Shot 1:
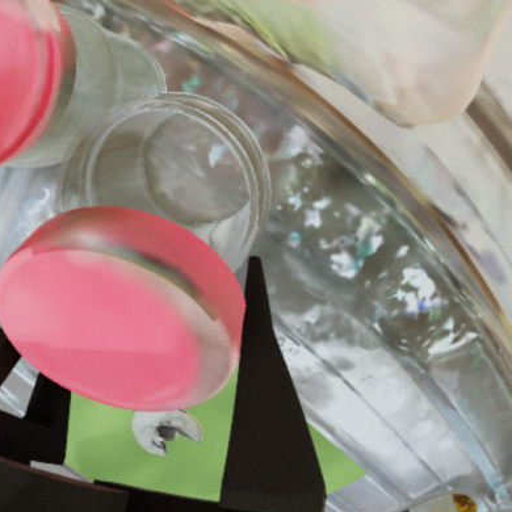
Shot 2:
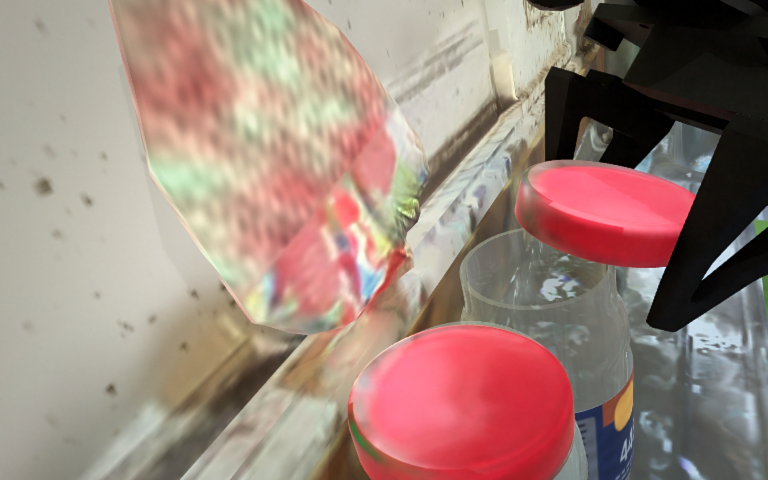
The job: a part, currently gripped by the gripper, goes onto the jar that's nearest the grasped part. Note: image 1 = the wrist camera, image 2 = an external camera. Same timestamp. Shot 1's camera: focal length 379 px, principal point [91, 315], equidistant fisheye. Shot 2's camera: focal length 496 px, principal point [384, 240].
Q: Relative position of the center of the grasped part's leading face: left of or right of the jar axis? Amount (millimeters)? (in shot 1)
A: Left, 2.2 mm
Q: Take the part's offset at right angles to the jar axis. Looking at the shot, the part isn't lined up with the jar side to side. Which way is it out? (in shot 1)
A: Left
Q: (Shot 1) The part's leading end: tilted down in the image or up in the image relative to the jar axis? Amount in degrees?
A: Up, 17 degrees
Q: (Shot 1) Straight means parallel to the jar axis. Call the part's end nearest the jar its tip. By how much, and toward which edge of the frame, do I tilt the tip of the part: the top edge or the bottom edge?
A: 17° toward the bottom edge
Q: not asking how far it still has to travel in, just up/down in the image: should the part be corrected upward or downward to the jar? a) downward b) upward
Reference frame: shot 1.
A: b
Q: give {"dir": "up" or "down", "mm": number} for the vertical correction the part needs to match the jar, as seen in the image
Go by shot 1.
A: {"dir": "up", "mm": 27.7}
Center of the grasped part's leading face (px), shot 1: [125, 306]
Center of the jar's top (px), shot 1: [149, 207]
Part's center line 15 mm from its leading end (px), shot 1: [107, 343]
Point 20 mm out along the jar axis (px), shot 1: [128, 223]
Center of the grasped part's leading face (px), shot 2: [599, 224]
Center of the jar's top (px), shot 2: [533, 262]
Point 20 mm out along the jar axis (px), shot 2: [528, 222]
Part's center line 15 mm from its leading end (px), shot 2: [609, 190]
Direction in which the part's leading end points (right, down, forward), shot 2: [-0.05, 0.88, 0.47]
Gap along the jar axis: 13.1 mm
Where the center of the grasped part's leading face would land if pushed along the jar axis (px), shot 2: [600, 251]
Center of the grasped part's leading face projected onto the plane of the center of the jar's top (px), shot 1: [137, 288]
